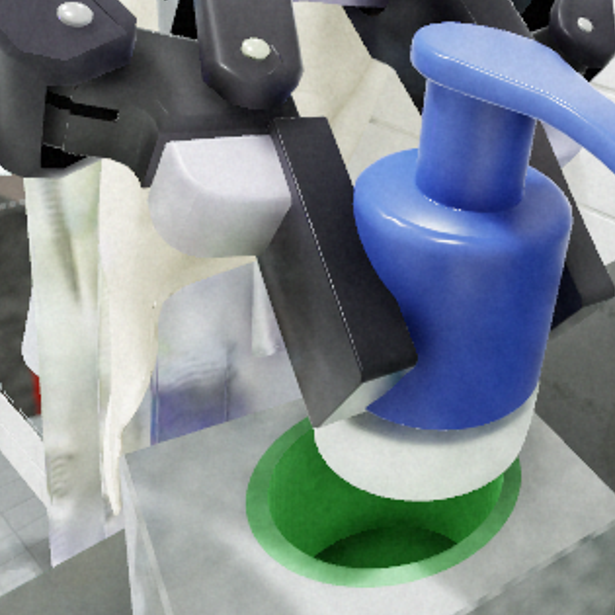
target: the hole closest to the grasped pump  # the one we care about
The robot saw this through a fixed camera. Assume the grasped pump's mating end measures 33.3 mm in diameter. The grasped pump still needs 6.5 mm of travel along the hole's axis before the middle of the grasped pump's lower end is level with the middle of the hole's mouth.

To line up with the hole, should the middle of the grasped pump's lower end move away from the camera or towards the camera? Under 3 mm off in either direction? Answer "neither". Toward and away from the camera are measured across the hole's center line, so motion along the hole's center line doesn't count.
Towards

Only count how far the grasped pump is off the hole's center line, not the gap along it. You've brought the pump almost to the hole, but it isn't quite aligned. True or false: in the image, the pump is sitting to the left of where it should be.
False

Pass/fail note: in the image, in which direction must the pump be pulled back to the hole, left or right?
Left

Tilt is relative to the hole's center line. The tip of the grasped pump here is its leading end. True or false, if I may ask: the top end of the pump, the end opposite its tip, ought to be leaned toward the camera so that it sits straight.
False

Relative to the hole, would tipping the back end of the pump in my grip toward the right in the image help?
No

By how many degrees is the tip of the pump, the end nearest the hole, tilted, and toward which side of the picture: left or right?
4° to the left

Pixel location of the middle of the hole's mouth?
[391, 473]

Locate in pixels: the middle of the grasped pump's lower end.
[424, 418]

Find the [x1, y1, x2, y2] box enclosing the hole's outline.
[267, 401, 503, 568]

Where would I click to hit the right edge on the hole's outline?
[503, 468]

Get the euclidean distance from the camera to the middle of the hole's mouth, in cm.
12.9 cm

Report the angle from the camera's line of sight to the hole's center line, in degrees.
47°

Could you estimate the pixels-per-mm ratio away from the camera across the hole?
4.8

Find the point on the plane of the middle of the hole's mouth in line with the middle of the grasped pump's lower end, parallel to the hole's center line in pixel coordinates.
[422, 450]

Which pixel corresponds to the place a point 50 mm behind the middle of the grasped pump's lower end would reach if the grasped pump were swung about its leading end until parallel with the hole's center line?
[447, 123]
